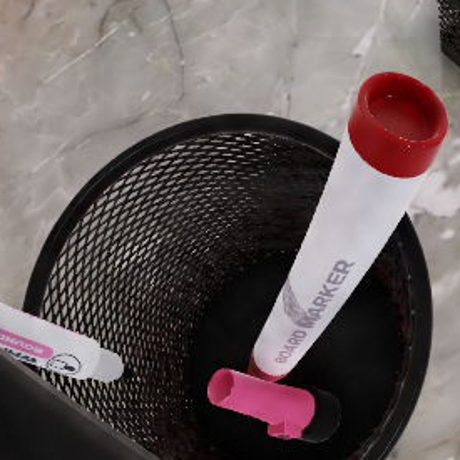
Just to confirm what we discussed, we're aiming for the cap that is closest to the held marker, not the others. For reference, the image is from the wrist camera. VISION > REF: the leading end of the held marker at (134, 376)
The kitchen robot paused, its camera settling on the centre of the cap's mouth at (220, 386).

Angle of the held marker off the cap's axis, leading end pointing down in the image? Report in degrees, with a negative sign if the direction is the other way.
0
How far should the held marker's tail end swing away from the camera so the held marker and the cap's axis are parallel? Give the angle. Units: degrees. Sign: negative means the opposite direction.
8
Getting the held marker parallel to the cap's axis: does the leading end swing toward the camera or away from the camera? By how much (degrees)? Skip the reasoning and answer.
toward, 8°
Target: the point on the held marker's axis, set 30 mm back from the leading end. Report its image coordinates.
(32, 340)
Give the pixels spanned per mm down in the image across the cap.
3.7
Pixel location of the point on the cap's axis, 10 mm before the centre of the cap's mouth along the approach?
(193, 377)
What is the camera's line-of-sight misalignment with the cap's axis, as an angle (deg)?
49°
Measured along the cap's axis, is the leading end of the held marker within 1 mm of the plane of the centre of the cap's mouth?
no
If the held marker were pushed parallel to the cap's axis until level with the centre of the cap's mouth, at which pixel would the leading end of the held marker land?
(215, 402)
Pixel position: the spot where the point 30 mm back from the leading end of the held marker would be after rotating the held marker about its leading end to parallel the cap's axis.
(26, 337)
